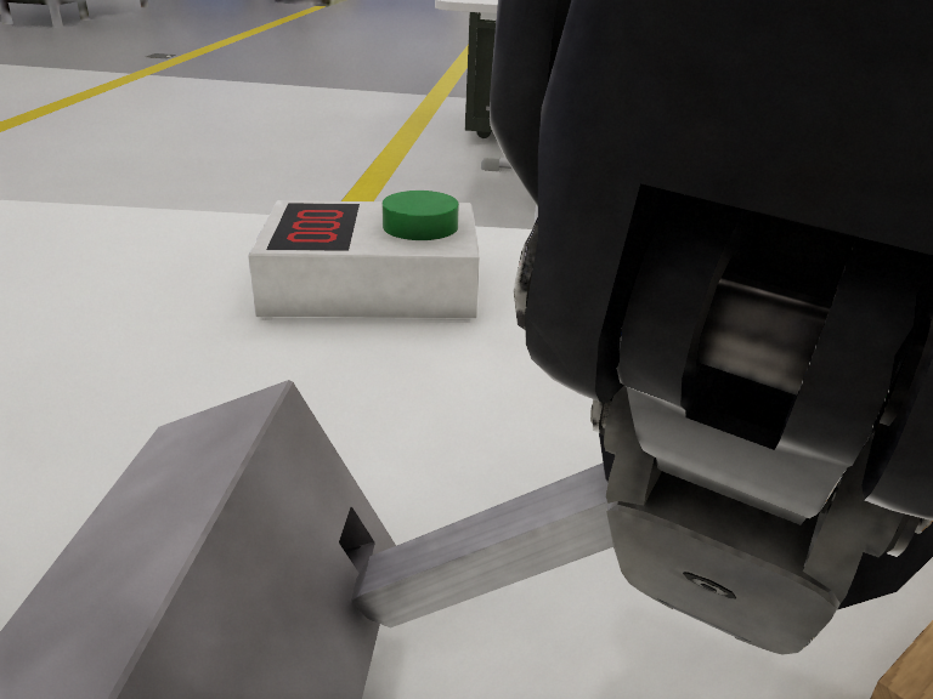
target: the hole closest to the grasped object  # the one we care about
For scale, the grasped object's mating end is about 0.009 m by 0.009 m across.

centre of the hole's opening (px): (357,542)
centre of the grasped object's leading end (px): (361,598)
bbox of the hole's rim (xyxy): [338, 505, 375, 581]
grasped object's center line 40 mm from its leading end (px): (570,518)

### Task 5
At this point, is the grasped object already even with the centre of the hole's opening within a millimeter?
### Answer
yes
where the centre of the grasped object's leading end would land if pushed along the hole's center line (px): (358,599)
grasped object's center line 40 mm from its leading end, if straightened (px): (582,541)

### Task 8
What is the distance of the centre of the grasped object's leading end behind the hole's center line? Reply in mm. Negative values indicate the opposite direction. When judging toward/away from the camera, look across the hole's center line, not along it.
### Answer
-4

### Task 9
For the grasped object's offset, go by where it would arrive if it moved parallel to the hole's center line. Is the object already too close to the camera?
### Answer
Yes

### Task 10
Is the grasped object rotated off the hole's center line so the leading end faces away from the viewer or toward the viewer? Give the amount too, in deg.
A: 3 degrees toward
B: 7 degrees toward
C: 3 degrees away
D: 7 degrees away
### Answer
C

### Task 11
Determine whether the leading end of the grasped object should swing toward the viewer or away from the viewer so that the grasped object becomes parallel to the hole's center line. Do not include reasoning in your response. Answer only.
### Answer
toward

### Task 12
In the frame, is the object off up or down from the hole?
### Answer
down

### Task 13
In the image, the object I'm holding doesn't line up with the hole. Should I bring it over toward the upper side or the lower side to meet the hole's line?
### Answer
upper
